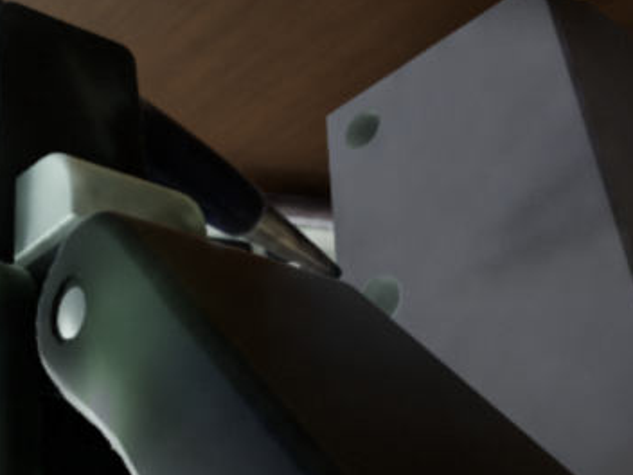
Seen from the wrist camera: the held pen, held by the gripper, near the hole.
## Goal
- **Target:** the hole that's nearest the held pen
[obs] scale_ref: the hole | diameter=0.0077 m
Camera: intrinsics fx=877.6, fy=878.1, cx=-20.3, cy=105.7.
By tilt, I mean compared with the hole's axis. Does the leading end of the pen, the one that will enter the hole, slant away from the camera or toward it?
toward

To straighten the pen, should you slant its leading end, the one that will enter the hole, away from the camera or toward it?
away

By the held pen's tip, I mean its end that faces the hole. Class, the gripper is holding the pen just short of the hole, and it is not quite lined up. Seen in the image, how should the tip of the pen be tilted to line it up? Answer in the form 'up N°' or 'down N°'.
up 6°

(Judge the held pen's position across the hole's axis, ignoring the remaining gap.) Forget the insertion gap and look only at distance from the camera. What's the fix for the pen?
Move it away from the camera.

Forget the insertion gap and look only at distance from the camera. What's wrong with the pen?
Too close to the camera.

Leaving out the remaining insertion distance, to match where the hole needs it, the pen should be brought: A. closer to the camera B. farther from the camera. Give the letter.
B
